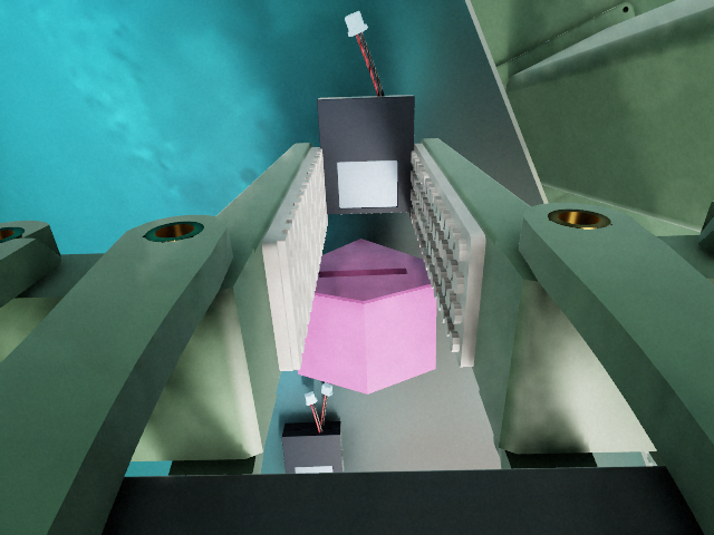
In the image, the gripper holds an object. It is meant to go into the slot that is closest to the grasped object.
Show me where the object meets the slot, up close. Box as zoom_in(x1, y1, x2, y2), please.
zoom_in(210, 0, 570, 360)
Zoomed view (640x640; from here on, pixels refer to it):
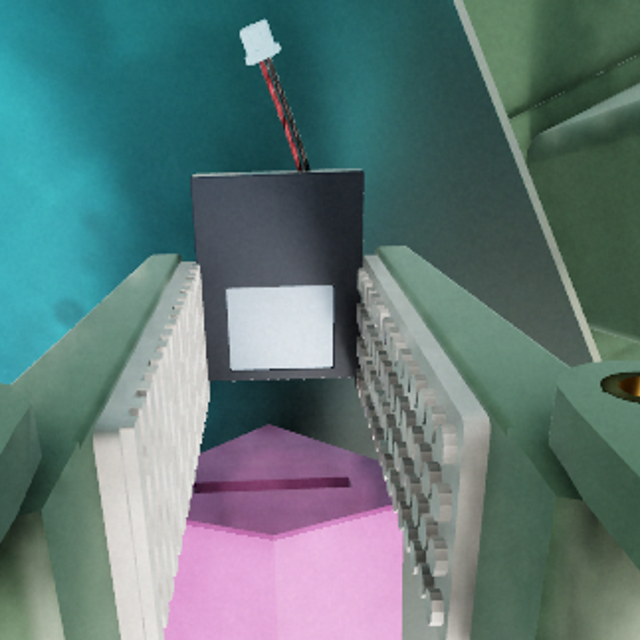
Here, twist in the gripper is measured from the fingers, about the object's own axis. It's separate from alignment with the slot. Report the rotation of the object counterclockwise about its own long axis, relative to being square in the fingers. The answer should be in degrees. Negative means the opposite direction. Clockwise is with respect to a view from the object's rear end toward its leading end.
-1
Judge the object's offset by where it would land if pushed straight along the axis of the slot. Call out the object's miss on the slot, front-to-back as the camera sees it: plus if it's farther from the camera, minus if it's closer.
+3.3 mm
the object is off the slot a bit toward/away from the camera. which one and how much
away, 3.3 mm
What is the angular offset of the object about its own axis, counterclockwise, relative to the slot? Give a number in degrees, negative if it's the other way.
-2
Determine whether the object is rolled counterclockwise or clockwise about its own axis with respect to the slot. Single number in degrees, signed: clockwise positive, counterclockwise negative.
2
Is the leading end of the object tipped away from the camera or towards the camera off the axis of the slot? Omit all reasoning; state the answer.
Away
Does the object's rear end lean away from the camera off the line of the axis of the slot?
No
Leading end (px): x=281, y=374
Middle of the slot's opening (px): x=271, y=484
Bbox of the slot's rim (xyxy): [191, 476, 352, 493]
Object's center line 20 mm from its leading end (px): x=278, y=247
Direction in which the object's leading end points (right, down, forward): [0.04, 0.90, 0.44]
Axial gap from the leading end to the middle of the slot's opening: 17.4 mm
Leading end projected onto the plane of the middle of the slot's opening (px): x=285, y=478
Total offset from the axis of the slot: 4.0 mm
